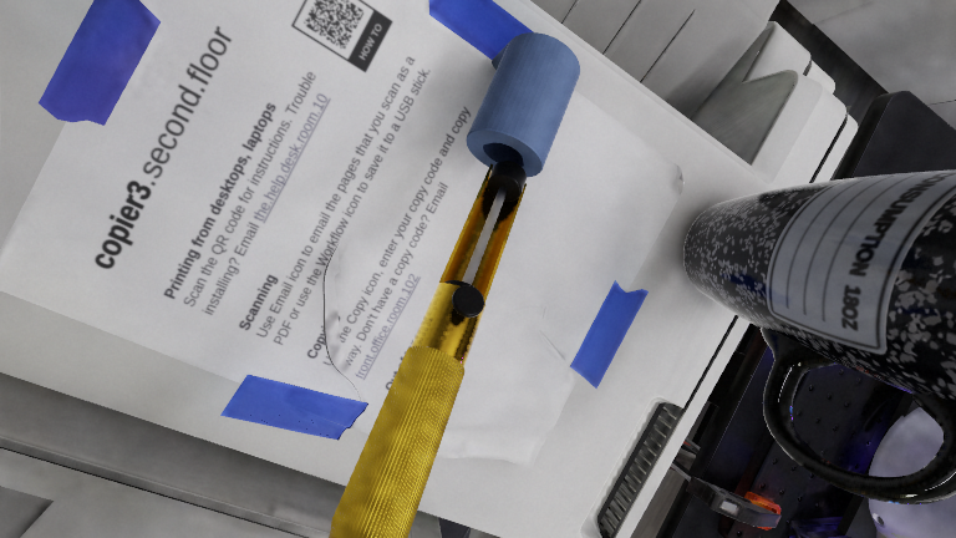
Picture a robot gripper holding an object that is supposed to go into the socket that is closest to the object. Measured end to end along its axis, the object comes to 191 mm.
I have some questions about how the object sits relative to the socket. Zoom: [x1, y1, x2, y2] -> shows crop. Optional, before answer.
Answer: [400, 130, 600, 330]
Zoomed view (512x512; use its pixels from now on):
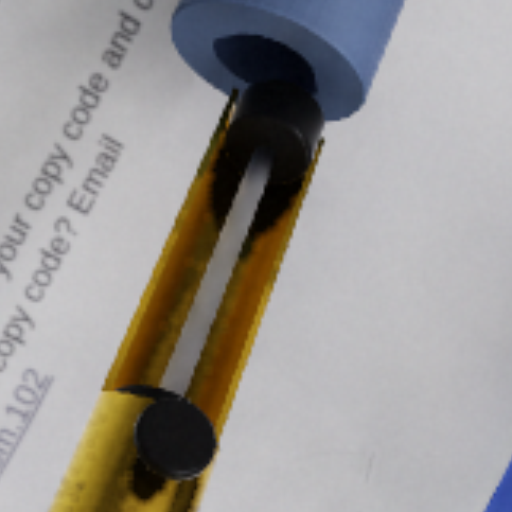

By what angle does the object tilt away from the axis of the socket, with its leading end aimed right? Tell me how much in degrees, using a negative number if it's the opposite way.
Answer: 0

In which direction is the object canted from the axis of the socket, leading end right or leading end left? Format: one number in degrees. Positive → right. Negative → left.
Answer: 0

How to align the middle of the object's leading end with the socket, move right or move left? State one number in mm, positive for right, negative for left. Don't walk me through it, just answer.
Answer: -5.3

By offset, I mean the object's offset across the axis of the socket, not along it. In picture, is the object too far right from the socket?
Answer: Yes

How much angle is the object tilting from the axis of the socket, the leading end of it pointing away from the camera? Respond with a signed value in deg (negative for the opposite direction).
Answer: 23

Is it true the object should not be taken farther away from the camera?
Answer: Yes

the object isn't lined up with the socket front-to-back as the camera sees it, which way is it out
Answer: back, away from the camera
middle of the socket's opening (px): (266, 66)
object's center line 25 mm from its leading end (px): (240, 212)
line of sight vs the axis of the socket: 63 deg
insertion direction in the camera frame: [0.37, -0.90, 0.22]
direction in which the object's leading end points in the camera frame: [0.29, -0.76, 0.58]
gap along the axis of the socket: 4.9 mm
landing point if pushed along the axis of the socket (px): (290, 89)
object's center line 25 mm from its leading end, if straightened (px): (227, 240)
